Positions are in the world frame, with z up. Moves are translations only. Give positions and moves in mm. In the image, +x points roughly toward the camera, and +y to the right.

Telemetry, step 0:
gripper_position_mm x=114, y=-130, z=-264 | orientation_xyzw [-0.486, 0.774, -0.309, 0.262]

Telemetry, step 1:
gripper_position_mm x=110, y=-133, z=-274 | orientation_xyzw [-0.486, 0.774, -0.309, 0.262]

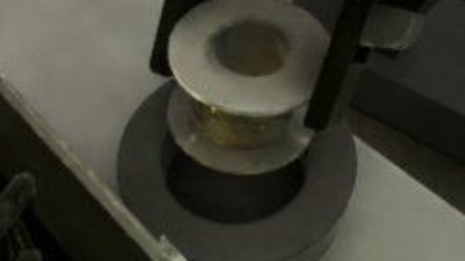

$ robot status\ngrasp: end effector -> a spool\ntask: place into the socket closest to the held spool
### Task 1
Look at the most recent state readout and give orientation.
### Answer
[-0.486, 0.774, -0.309, 0.262]
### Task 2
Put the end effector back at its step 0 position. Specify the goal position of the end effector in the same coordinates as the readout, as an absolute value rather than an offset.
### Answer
x=114, y=-130, z=-264
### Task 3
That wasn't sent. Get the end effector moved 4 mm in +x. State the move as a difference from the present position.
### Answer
x=4, y=0, z=0
